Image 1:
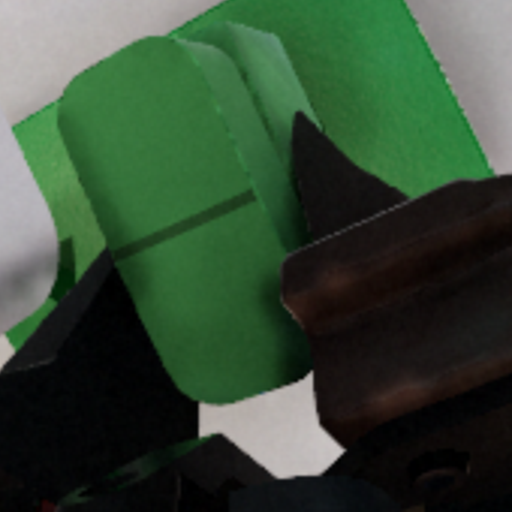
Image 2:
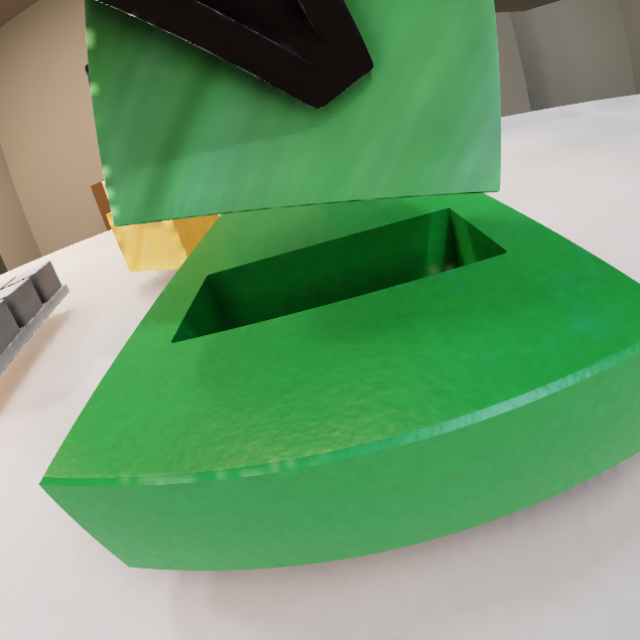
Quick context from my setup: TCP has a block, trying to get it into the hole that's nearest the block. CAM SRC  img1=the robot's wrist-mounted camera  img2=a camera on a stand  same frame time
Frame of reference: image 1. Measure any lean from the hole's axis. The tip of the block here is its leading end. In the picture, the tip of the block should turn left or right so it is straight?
left
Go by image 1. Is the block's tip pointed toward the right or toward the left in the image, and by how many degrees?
Toward the right, 5°
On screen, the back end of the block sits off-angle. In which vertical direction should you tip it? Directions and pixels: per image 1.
Down
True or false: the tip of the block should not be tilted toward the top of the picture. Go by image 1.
False
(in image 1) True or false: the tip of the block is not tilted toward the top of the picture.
True
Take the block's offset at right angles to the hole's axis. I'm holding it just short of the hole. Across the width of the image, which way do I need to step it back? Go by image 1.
To the left.
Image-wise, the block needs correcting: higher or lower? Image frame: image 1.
Lower
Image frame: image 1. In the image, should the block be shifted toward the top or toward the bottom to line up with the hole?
Toward the bottom
